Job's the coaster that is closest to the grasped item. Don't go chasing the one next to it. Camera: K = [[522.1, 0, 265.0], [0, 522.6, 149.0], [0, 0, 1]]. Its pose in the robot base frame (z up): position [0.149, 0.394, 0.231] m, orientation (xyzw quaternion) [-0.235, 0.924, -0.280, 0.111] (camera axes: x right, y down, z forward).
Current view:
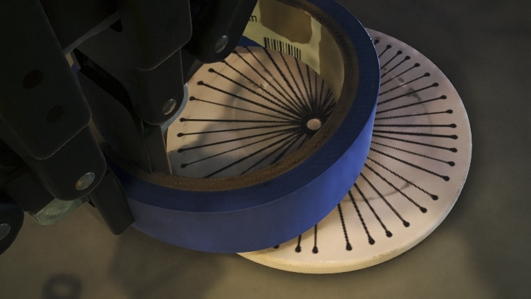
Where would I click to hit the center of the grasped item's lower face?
(229, 123)

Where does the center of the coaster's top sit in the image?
(315, 123)

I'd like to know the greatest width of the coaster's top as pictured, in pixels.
307 px

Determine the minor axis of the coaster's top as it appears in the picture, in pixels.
244 px

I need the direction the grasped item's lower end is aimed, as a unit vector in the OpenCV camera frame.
[0.07, 0.57, 0.82]

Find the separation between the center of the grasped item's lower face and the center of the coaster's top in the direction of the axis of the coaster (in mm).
5.6 mm

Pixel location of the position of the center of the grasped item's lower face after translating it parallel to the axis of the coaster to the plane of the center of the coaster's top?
(232, 133)

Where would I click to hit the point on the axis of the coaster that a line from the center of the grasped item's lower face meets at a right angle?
(315, 112)

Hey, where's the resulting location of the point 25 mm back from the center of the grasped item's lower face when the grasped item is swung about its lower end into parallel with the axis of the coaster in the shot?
(219, 71)

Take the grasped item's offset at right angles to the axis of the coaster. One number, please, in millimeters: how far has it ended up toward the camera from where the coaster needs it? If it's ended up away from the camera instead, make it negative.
+0.7 mm

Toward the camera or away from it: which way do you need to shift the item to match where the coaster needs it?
Away

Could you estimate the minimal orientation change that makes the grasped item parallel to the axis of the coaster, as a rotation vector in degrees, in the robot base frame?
[0, 0, 0]

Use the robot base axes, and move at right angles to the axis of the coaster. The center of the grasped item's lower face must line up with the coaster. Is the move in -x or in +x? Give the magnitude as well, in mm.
-x, 23.6 mm

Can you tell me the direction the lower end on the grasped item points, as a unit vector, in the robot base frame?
[0.00, 0.01, -1.00]

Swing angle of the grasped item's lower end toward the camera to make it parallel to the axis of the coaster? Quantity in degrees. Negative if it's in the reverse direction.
0

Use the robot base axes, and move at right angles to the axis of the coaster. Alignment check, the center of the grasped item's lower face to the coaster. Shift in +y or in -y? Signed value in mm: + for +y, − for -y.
-16.7
